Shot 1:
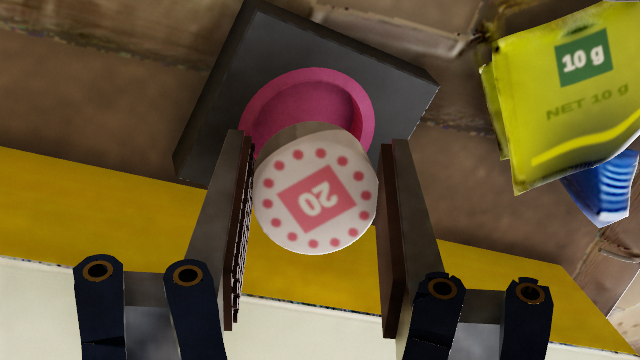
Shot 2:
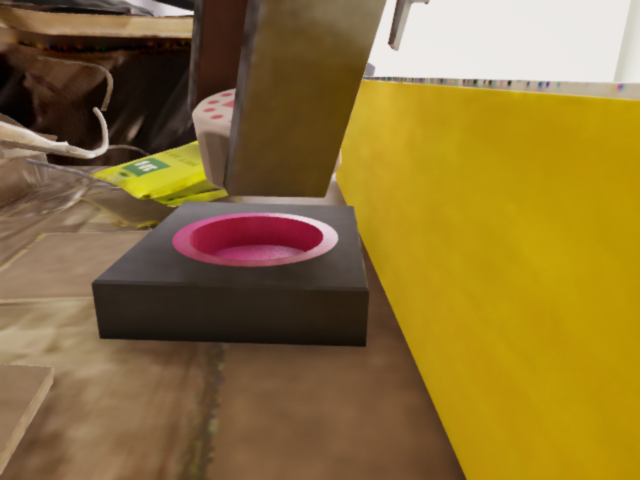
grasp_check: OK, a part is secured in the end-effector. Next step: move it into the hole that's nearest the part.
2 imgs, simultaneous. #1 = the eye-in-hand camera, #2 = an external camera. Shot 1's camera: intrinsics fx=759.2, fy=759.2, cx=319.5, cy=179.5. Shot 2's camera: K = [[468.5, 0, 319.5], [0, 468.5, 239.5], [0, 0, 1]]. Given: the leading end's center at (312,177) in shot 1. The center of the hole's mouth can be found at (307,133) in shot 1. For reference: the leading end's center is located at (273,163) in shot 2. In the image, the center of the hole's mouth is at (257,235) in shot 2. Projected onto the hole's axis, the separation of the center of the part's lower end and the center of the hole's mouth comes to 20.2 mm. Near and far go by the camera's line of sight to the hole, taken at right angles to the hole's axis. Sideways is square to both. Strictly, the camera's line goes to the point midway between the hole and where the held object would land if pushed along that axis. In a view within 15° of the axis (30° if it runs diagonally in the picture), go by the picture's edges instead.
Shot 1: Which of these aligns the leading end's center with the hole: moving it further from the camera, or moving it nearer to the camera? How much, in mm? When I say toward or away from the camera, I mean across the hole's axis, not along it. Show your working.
Shot 1: leading end at (312,177), hole at (307,133)
Shot 2: leading end at (273,163), hole at (257,235)
Let g be the gap along the axis, d the offset away from shot 1's camera, and s the offset to the right in shot 1
s ≈ -4.8 mm
In shot 1 it looks 12.1 mm out along the axis: 0.53 g + 0.85 d + 0.02 s = 12.1
In shot 2 it looks 18.4 mm out along the axis: 0.95 g + 0.22 d + 0.24 s = 18.4
Solving: g = 20.2 mm, d = 1.8 mm
Final answer: 1.8 mm nearer

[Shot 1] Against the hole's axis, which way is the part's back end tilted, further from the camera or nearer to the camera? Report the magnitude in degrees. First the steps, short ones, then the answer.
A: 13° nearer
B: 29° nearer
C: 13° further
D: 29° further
Leading end at (312,177)
10 mm back along its center line: (315,191)
If it were straight, that would be at (321,196)
The difference has a component of 6.3 px nearer to the camera
At about 2.87 px/mm, that's 6.3 / 2.87 = 2.2 mm
Its back end leans asin(2.2 / 10) = 13° that way, so its leading end points further from the camera
Final answer: A

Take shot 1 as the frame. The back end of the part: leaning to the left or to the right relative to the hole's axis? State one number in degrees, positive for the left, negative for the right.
5

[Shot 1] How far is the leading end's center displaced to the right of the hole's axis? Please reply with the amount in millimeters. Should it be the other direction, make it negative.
-4.8

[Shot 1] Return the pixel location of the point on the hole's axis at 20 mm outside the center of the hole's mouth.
(324,165)

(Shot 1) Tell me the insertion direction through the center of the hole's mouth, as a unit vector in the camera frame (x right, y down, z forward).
[-0.26, -0.52, 0.82]

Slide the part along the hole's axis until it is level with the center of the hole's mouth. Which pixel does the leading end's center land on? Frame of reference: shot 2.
(274,237)

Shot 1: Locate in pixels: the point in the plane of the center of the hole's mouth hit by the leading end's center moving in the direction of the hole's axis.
(295,144)
